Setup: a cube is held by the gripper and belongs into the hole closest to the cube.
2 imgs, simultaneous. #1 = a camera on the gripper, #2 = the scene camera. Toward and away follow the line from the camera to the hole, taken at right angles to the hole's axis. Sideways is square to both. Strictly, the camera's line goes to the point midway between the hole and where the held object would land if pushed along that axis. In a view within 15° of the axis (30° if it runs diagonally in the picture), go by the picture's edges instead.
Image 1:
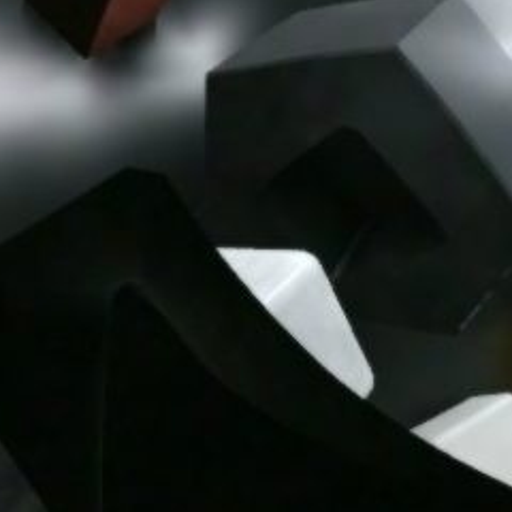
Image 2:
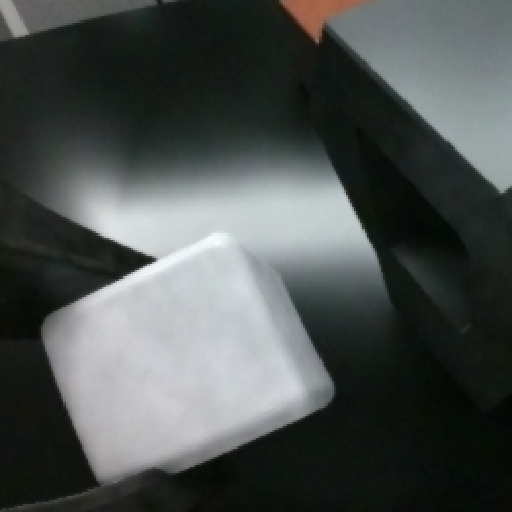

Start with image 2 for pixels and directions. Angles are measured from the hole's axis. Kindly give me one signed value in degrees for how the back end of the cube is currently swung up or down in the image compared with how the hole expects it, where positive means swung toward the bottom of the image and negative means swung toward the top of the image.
-6°

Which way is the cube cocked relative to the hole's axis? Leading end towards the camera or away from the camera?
towards

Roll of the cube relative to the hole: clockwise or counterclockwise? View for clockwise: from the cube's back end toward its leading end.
clockwise

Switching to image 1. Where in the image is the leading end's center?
(280, 308)

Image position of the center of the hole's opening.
(341, 216)

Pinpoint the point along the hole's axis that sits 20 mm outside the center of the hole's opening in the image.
(292, 288)

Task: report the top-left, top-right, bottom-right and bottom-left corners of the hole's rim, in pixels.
(248, 197), (348, 119), (453, 241), (337, 285)

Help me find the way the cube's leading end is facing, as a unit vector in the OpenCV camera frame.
[0.56, -0.63, 0.54]

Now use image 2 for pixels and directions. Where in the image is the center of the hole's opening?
(415, 241)

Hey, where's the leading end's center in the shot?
(291, 323)

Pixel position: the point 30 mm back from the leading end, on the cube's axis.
(134, 396)

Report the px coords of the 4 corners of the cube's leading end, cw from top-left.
(228, 224), (277, 266), (341, 394), (314, 406)

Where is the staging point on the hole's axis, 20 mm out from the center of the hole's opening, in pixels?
(312, 306)

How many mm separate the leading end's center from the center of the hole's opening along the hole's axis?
24 mm

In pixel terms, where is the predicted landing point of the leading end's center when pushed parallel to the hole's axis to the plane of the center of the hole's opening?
(416, 243)

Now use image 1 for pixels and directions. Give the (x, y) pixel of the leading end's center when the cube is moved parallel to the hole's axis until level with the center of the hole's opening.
(341, 217)
